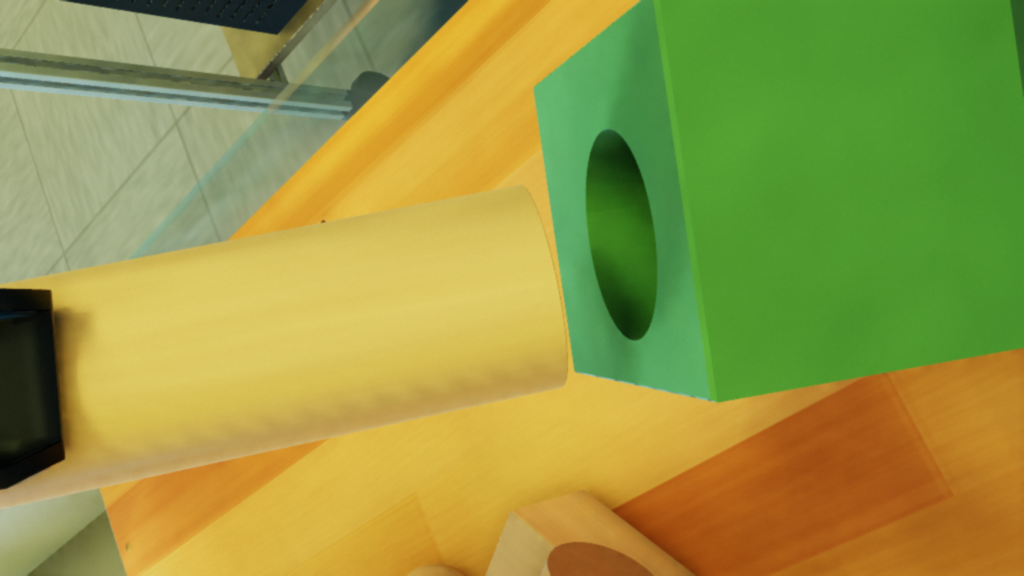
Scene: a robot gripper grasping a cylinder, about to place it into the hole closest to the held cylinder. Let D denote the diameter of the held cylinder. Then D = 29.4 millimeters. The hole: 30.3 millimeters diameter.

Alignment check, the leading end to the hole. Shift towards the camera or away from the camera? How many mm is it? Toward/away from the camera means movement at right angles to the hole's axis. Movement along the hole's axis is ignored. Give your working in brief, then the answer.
Leading end at (540, 286), hole at (618, 235)
Gap along the axis ≈ 11.9 mm
Pushed straight in, it lands at (619, 274)
Its miss has a component of 5.0 px away from the camera
Scale that way ≈ 2.13 px/mm
Offset = 5.0 / 2.13 = 2.3 mm
Final answer: towards, 2.3 mm
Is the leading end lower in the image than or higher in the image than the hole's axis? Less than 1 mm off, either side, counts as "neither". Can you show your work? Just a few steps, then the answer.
Leading end at (540, 286), hole at (618, 235)
Gap along the axis ≈ 11.9 mm
Pushed straight in, it lands at (619, 274)
Its miss has a component of 38.6 px down in the image
Scale that way ≈ 6.96 px/mm
Offset = 38.6 / 6.96 = 5.5 mm
Final answer: lower
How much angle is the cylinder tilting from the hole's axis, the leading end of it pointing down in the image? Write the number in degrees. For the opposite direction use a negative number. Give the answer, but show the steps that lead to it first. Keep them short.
Leading end at (540, 286)
50 mm back along its center line: (186, 358)
If it were straight, that would be at (179, 340)
The difference has a component of 19.5 px down in the image
At about 7.41 px/mm, that's 19.5 / 7.41 = 2.6 mm
Its tail end leans asin(2.6 / 50) = 3° that way, so its leading end points up in the image
Final answer: -3
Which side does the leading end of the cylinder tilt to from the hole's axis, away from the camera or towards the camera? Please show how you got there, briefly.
Leading end at (540, 286)
50 mm back along its center line: (186, 358)
If it were straight, that would be at (179, 340)
The difference has a component of 2.2 px away from the camera
At about 0.57 px/mm, that's 2.2 / 0.57 = 3.9 mm
Its tail end leans asin(3.9 / 50) = 4° that way, so its leading end points towards the camera
Final answer: towards
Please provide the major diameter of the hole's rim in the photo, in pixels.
213 px
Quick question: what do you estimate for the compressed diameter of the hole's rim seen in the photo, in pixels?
66 px
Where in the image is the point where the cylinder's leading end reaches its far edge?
(525, 286)
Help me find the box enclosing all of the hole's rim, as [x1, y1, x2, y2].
[585, 129, 657, 340]
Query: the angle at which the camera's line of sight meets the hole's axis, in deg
72°
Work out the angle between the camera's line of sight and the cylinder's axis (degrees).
81°
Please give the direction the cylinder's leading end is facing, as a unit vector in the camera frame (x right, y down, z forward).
[0.97, -0.20, 0.13]
